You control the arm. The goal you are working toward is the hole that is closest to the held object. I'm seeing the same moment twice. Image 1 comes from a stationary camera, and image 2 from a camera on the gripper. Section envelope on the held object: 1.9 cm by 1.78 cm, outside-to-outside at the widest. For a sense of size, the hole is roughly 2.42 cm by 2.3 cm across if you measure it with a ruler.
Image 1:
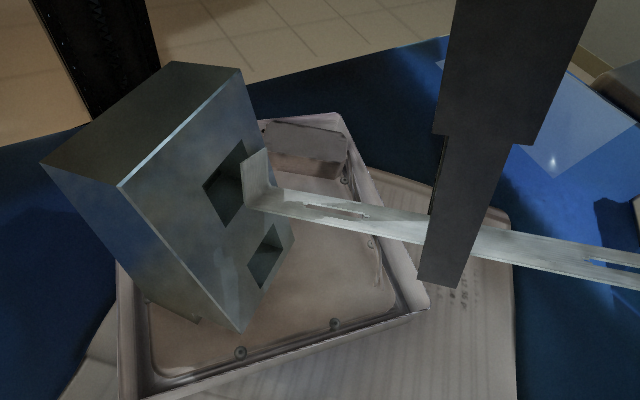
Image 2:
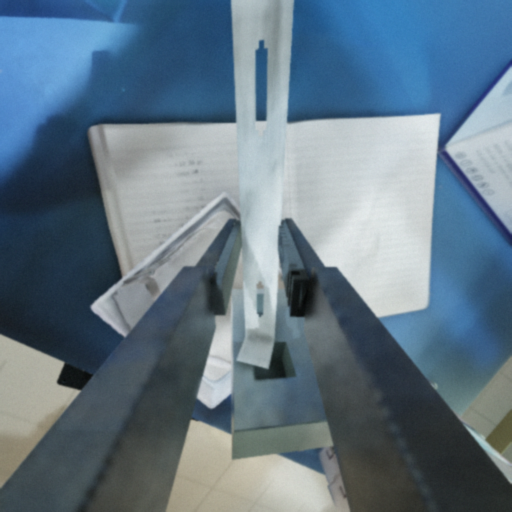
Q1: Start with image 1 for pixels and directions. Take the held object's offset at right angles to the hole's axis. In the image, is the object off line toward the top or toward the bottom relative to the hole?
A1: Toward the top
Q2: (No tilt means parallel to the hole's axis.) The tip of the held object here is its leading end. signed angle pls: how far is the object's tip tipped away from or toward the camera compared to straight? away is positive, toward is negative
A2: -4°
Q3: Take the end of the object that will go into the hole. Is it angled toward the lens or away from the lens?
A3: Toward the lens
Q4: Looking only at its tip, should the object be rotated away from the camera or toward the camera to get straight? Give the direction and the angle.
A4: Away from the camera, 4°
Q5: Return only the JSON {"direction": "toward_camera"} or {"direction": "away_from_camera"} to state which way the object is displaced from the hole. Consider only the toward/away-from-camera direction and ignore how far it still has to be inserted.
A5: {"direction": "away_from_camera"}
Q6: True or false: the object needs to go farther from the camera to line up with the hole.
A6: False
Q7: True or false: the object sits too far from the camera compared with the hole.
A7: True
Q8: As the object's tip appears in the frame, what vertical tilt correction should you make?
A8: Tip tilted up
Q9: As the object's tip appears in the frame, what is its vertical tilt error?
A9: Tip tilted down
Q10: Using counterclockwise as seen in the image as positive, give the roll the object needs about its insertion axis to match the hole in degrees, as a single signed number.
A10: 22
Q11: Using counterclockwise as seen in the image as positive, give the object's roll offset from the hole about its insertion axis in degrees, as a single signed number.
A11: -22
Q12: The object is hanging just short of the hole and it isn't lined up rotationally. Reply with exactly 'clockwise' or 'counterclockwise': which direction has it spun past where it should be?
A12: clockwise
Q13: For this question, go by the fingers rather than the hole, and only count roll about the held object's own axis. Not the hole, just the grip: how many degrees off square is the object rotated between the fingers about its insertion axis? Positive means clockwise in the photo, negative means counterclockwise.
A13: 14°
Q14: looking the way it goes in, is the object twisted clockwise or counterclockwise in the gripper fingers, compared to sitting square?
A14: clockwise
